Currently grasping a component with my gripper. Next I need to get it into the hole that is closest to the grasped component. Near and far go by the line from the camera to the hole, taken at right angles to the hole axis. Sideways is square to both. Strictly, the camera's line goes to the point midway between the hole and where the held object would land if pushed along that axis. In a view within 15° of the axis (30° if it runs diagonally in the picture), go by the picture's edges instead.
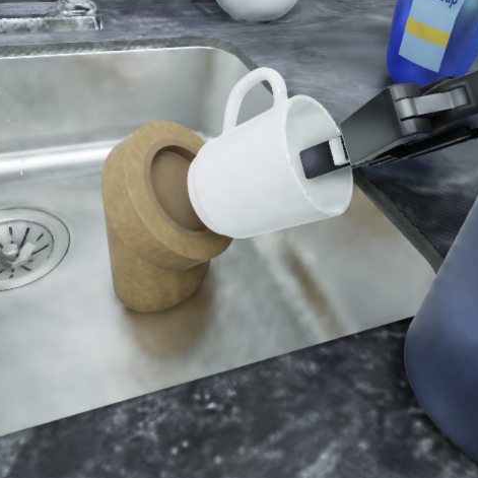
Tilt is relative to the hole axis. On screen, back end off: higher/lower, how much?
Lower, 5°

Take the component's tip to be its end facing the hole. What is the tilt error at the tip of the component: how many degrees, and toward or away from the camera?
3° away from the camera

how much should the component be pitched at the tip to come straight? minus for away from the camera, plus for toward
+3°

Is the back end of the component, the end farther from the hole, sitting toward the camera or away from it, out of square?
Toward the camera

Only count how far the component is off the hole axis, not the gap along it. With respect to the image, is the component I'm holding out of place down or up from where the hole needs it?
down

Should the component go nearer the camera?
No
